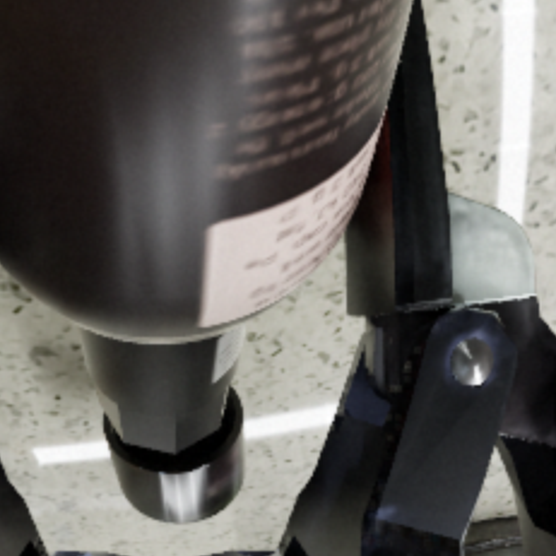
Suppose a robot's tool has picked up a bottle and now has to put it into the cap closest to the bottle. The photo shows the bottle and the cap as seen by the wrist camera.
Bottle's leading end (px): x=164, y=393
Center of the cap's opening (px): x=172, y=415
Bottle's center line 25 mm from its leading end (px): x=163, y=337
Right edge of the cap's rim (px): x=235, y=406
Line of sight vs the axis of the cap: 39°
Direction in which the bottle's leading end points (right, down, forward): [0.02, 0.69, 0.73]
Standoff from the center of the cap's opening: 16.0 mm
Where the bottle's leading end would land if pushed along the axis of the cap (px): x=170, y=437
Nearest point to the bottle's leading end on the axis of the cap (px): x=166, y=370

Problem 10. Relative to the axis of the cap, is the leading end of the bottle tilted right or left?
Left

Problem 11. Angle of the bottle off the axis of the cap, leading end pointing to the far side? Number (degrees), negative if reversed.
17

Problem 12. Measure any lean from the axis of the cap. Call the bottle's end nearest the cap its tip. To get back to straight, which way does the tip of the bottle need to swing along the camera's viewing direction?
Toward the camera

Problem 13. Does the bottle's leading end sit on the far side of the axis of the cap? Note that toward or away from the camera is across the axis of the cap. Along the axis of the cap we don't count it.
No
